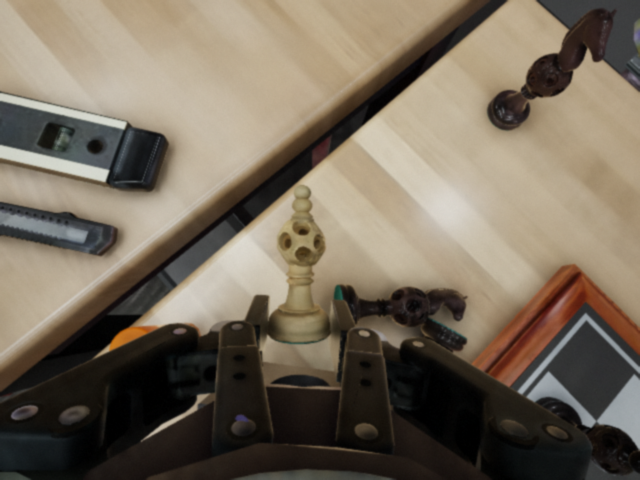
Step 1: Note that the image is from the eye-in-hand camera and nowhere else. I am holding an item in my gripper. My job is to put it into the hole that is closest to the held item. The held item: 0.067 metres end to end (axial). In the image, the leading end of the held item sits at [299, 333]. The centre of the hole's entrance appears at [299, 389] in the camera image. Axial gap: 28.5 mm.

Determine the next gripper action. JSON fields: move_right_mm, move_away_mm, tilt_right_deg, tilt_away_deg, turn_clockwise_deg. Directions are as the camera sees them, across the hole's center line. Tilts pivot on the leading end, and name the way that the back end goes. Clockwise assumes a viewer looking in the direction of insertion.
{"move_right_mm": 0.5, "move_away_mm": 3.9, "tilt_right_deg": 0, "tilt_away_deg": 0, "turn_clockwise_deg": 0}
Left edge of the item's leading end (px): [266, 333]
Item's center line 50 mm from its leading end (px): [300, 224]
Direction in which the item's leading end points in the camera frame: [-0.02, 1.00, 0.09]
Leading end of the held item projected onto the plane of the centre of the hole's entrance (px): [297, 393]
